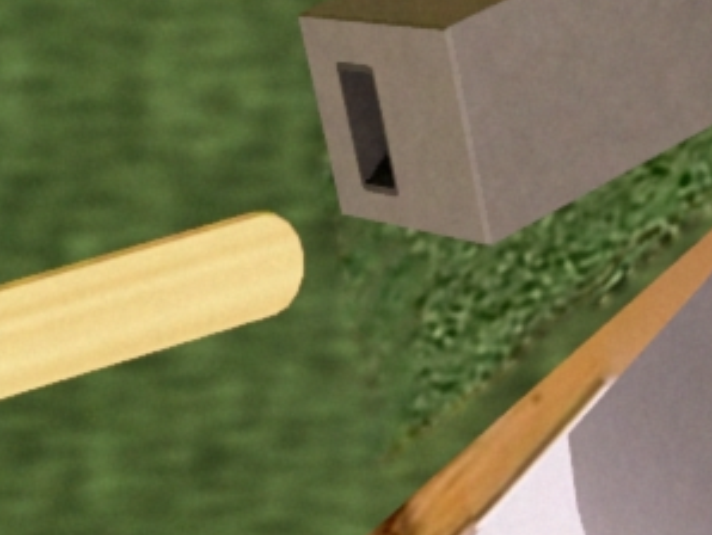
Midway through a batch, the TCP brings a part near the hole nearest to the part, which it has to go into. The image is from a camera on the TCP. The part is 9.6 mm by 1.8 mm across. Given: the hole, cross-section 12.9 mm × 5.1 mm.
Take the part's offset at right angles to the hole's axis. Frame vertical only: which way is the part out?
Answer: Toward the bottom
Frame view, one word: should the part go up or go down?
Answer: up
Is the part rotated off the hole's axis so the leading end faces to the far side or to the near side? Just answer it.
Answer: Near side
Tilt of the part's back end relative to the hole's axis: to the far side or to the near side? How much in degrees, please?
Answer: Far side, 3°
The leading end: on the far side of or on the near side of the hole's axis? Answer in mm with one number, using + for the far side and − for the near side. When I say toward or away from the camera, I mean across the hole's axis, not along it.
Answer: -17
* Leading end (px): (299, 252)
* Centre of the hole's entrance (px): (367, 129)
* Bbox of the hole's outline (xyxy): [338, 69, 395, 189]
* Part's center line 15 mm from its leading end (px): (156, 295)
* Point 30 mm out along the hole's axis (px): (140, 242)
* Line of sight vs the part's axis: 61°
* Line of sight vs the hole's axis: 54°
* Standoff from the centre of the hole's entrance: 25 mm
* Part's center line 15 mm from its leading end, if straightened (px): (171, 319)
